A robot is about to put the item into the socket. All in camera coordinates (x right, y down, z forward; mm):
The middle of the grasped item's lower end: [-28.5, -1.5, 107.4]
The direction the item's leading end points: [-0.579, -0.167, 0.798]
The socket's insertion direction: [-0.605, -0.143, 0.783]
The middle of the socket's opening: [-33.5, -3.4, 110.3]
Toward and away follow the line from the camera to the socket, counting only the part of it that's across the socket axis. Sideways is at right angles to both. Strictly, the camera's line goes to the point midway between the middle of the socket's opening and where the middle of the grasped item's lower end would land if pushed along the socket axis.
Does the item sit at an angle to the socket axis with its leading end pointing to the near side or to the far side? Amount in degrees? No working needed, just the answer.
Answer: far side, 1 deg
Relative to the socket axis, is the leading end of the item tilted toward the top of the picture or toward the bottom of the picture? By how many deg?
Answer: up, 2 deg
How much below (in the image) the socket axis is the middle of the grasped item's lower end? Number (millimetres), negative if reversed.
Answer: +0.4
